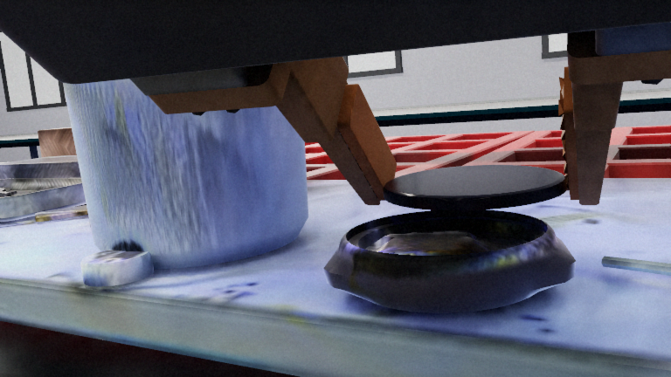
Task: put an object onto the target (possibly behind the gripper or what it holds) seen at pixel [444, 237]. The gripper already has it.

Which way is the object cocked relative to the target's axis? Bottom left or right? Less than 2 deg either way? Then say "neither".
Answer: neither
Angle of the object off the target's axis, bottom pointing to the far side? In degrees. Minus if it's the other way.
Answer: 2
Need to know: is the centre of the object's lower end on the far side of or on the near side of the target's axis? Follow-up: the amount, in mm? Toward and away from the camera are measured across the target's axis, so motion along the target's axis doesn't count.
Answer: Far side, 15.3 mm
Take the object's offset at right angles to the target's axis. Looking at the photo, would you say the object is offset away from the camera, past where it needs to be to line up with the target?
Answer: Yes
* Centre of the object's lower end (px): (472, 190)
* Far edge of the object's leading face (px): (469, 175)
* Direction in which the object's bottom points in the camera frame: [0.09, 0.98, 0.18]
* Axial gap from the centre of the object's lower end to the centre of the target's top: 8.1 mm
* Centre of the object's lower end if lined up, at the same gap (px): (442, 203)
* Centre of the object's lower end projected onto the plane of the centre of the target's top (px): (473, 221)
